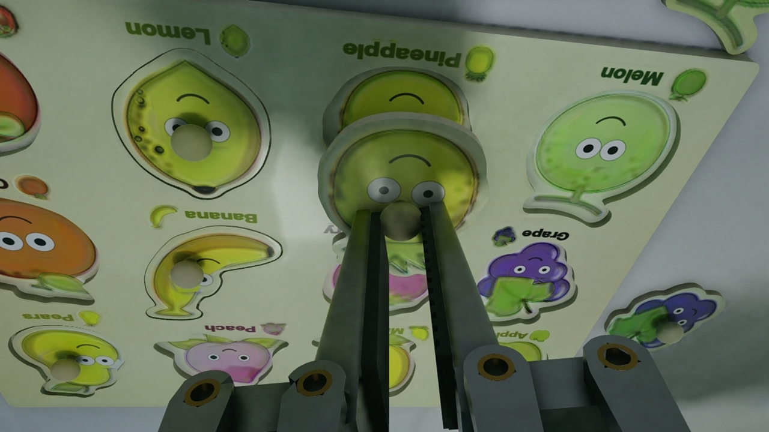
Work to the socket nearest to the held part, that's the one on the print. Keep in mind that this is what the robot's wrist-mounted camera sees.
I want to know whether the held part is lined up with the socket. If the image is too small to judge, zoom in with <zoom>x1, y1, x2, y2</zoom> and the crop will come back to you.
<zoom>230, 10, 570, 350</zoom>
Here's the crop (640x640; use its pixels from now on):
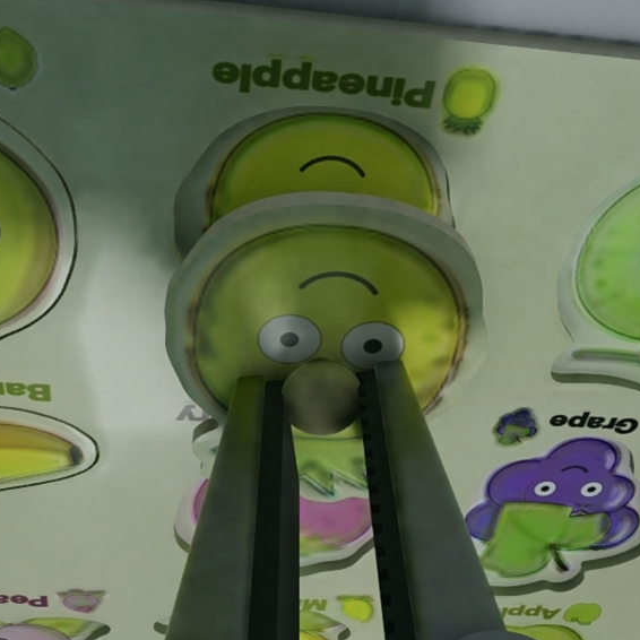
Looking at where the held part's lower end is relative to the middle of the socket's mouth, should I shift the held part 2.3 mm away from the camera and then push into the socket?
Not yet. Tilt the held part's tail end 3° right, pivoting on its leading end. Then make that move, and guide it straight in.
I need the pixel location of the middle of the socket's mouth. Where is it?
(309, 268)
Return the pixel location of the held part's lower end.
(322, 361)
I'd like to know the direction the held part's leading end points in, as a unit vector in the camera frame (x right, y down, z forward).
[-0.01, -0.68, 0.73]
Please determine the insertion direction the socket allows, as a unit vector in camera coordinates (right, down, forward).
[-0.06, -0.66, 0.75]
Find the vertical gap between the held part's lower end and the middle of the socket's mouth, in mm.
29.8 mm
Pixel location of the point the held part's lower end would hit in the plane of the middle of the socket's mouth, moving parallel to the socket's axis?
(309, 258)
